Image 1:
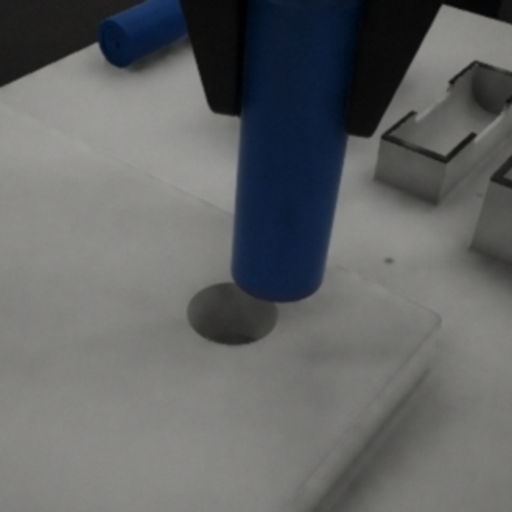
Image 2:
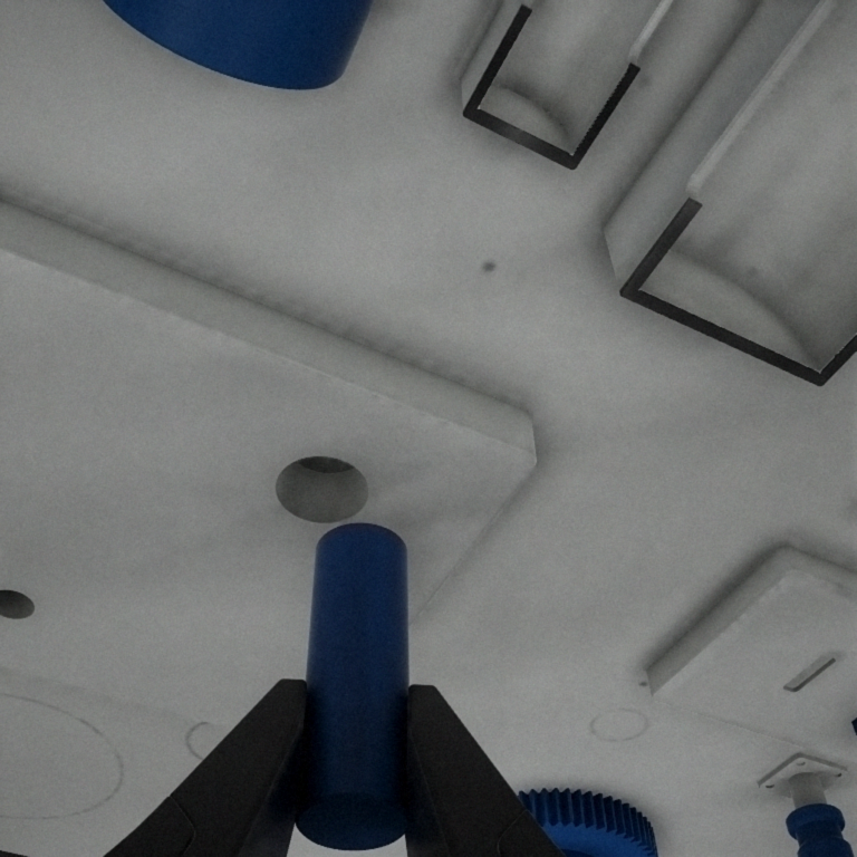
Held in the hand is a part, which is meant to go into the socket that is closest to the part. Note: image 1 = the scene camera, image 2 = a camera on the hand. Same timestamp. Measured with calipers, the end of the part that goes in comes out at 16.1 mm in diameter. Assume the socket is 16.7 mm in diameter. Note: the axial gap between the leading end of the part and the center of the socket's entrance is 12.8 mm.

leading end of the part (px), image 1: [276, 272]
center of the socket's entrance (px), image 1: [232, 312]
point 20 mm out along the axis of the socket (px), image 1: [236, 225]
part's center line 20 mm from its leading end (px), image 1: [287, 175]
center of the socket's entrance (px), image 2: [322, 491]
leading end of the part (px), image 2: [361, 551]
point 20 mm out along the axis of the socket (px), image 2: [313, 574]
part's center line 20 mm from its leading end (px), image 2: [357, 646]
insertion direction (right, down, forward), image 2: [0.00, -0.65, 0.76]
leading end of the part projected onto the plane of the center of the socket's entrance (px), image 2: [365, 499]
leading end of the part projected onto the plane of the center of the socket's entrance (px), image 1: [271, 326]
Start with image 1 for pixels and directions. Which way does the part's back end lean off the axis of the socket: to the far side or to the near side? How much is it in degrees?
1° to the near side
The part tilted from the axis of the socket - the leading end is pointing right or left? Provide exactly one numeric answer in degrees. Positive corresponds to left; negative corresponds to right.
1
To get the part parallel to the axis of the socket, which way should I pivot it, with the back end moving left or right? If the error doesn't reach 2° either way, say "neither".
neither
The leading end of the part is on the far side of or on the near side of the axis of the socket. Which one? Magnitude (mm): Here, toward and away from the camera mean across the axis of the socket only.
3.1 mm to the near side
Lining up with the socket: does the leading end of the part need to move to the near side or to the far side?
far side
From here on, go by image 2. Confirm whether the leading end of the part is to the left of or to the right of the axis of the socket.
right
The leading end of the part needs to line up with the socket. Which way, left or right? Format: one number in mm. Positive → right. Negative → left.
-7.9
